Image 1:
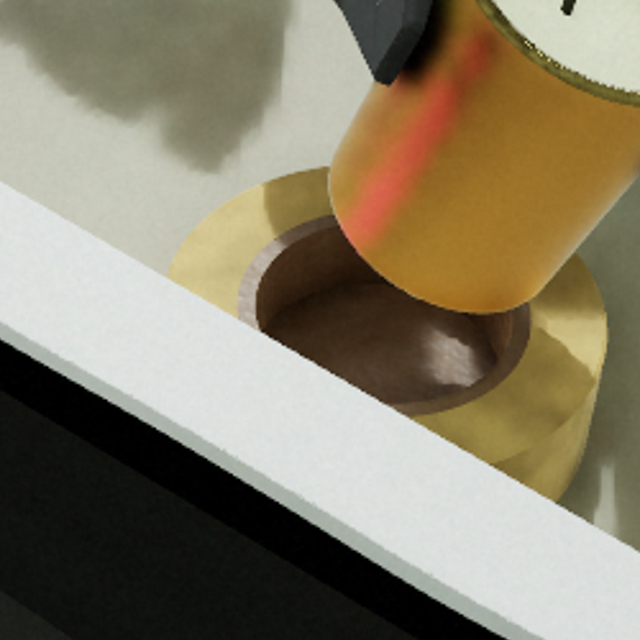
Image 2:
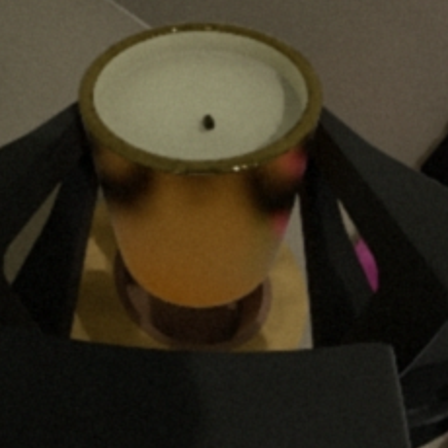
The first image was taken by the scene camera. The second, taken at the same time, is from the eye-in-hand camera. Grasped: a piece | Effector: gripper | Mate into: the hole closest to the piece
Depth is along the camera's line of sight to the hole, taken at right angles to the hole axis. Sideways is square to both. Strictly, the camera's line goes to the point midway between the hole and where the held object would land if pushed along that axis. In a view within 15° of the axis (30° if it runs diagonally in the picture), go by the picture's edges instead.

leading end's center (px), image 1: (436, 221)
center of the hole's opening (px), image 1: (383, 309)
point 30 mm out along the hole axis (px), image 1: (397, 196)
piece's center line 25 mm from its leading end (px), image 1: (497, 134)
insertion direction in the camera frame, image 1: [0.00, 0.67, 0.74]
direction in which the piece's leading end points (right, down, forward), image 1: [-0.34, 0.57, 0.75]
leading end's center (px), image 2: (199, 242)
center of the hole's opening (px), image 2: (196, 278)
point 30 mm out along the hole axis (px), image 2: (231, 237)
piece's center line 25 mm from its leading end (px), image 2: (200, 192)
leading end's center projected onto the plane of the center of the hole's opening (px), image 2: (174, 275)
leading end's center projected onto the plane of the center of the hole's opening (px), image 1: (423, 313)
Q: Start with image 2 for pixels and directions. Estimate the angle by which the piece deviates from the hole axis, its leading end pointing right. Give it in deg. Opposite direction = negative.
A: 18
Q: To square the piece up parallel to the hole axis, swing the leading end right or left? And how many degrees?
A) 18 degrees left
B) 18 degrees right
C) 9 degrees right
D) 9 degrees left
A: A
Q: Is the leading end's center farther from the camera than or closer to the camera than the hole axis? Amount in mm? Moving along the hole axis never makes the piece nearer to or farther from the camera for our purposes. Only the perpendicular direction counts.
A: 4.4 mm closer
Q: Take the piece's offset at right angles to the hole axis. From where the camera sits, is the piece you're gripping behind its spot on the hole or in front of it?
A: In front
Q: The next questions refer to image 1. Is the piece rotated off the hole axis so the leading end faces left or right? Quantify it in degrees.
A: 20 degrees left
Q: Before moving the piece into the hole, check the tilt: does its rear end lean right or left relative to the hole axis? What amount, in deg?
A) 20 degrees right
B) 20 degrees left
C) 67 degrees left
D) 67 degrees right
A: A
